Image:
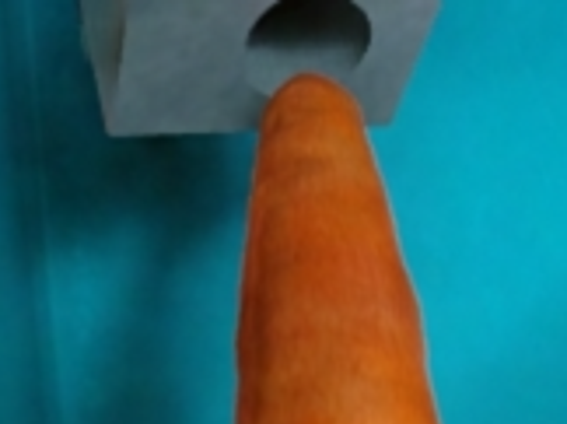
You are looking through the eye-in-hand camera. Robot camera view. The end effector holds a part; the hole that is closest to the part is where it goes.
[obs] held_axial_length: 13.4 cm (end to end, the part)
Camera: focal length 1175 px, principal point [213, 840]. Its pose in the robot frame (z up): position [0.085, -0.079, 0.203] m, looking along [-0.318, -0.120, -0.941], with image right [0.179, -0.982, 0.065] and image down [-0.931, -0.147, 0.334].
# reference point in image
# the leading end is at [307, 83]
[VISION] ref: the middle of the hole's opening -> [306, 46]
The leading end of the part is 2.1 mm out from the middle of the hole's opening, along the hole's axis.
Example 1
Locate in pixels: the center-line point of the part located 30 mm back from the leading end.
[323, 348]
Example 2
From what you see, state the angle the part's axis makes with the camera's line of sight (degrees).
48.5°
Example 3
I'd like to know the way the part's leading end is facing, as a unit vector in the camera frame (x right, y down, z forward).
[-0.04, -0.99, 0.16]
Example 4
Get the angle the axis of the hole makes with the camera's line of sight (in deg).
49.0°
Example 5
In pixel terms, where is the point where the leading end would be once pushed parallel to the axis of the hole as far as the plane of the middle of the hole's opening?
[303, 66]
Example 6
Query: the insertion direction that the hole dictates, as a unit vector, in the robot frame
[0.82, 0.32, -0.48]
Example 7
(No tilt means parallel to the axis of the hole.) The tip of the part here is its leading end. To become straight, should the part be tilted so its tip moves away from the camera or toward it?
It should be tilted so its tip moves toward the camera.
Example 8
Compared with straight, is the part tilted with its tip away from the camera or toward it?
It's tilted with its tip away from the camera.
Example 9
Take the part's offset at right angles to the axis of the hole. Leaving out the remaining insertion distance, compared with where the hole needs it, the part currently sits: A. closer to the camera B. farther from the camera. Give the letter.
B
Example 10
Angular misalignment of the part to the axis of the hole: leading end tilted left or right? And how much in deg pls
Right, 8.6°
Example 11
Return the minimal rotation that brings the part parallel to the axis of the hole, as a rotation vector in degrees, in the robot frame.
[4, 1, 8]
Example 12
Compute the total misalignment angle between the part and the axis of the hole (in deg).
9.0°
